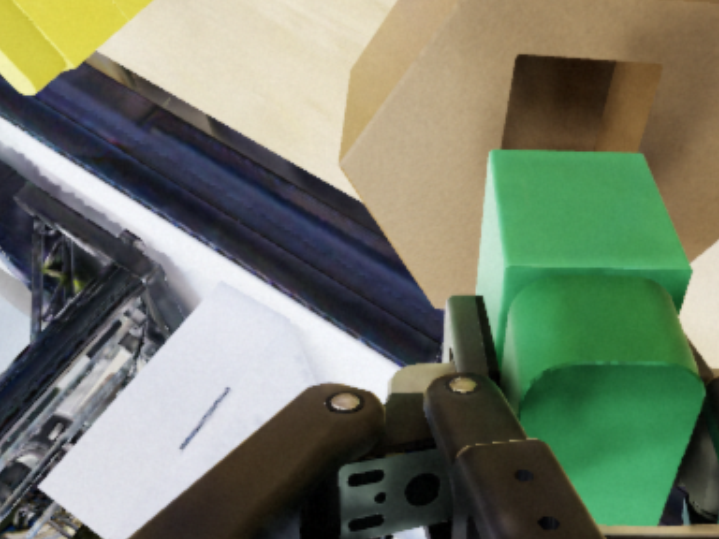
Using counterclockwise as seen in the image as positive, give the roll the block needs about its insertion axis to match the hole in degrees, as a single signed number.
-2
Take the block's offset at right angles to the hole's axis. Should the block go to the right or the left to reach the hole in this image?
The right
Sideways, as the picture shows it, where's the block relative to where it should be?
Too far left
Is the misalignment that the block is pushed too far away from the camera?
Yes
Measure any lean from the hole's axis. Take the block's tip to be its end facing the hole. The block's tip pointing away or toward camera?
away
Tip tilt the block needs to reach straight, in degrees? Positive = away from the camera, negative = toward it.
-4°
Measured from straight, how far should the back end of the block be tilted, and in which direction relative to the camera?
4°, away from the camera
